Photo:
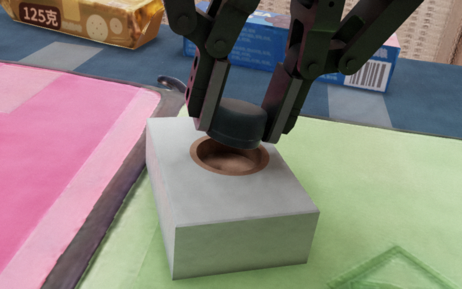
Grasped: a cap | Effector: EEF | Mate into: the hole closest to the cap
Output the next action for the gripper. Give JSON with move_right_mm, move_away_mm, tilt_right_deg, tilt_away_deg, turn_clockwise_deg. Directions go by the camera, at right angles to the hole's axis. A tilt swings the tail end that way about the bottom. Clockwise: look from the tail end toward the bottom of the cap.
{"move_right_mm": -0.3, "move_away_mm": -0.5, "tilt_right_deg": -7, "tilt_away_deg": -11, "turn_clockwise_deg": 0}
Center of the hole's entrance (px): [229, 153]
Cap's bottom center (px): [232, 138]
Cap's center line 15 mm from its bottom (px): [239, 111]
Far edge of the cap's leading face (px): [232, 129]
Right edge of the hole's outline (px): [262, 157]
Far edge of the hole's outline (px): [231, 136]
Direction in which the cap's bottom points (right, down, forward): [-0.24, 0.92, 0.32]
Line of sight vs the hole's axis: 59°
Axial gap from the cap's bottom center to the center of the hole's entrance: 8.6 mm
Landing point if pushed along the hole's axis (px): [230, 152]
